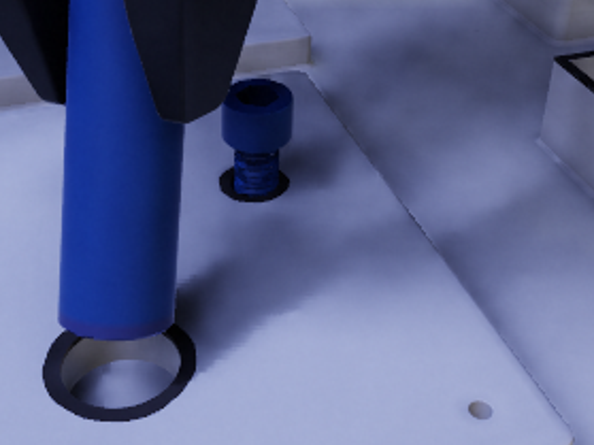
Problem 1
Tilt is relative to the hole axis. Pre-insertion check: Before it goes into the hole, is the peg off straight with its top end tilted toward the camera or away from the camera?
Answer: Its top end is tilted 23° away from the camera.

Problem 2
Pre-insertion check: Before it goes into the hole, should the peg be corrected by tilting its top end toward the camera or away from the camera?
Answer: Its top end should be tilted 23° toward the camera.

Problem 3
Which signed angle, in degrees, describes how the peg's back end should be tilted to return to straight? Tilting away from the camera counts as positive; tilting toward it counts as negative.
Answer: -23°

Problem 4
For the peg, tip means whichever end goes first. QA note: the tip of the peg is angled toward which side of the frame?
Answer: Left
